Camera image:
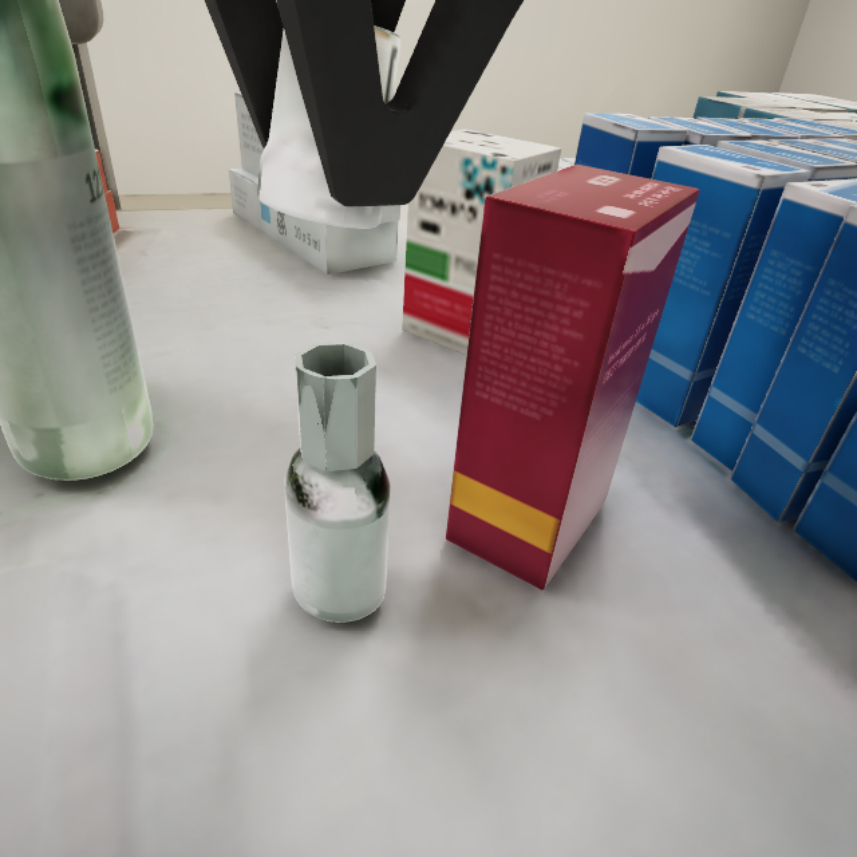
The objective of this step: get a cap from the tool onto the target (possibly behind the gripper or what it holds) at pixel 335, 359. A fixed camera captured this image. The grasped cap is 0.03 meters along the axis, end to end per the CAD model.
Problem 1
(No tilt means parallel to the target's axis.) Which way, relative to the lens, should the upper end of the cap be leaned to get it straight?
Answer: Toward the lens
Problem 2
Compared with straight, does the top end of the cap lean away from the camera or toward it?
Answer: away
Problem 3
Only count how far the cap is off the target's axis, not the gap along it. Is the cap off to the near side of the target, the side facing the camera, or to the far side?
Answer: near
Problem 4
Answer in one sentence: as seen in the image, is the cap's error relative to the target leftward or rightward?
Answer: Its error is leftward.
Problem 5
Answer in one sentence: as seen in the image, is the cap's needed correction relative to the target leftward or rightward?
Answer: Its needed correction is rightward.
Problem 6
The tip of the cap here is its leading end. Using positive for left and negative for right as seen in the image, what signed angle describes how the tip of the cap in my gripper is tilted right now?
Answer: 9°
